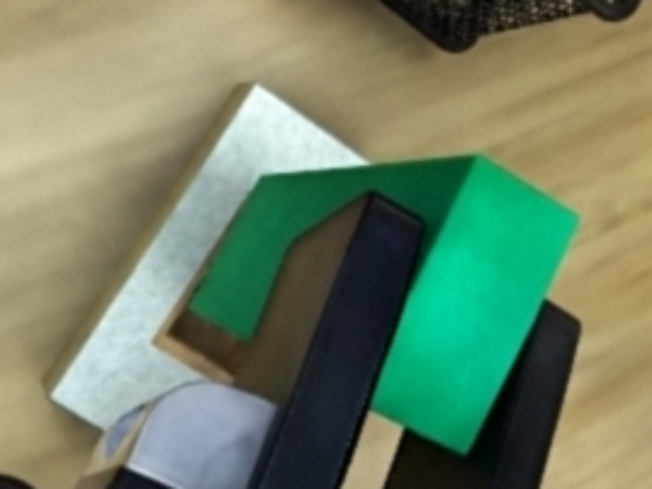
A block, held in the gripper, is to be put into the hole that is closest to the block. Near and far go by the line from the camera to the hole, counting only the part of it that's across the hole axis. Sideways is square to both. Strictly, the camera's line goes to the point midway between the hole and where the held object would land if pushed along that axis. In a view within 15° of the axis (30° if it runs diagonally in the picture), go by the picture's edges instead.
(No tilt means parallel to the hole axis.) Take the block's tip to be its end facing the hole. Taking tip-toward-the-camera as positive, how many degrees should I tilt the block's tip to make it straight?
3 degrees
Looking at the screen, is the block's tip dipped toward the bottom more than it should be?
Yes
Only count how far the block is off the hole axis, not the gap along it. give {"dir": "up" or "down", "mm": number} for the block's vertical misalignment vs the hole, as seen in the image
{"dir": "up", "mm": 7.2}
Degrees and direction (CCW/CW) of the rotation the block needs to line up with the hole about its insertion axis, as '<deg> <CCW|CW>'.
4 CW
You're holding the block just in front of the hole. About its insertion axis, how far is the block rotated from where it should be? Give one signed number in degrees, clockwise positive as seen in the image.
-4°
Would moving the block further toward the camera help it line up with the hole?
No
